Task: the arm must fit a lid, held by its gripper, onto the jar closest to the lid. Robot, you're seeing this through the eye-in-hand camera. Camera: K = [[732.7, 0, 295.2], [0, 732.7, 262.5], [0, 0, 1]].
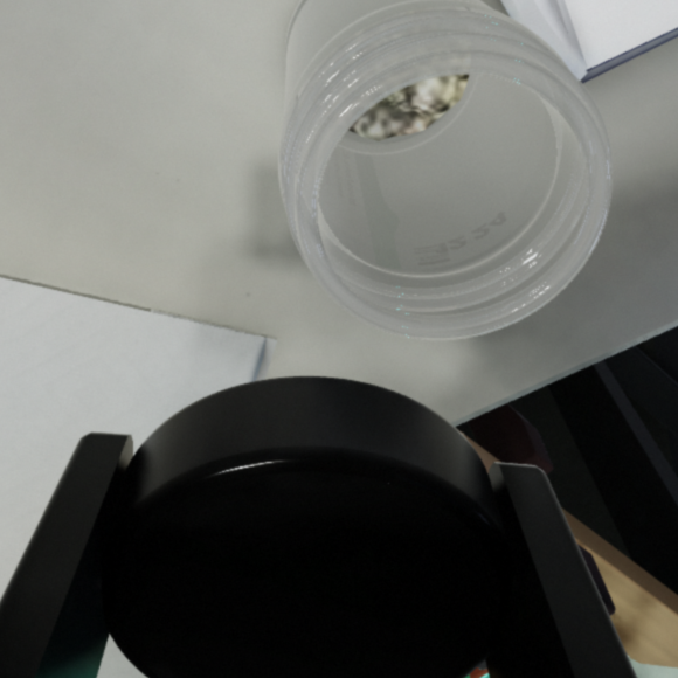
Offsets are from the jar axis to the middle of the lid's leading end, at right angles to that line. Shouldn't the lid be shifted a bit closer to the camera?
Yes

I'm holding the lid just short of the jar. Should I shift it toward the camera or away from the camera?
I should shift it toward the camera.

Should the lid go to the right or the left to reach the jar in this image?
The right

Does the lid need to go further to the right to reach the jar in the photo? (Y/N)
Y

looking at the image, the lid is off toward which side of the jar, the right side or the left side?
the left side
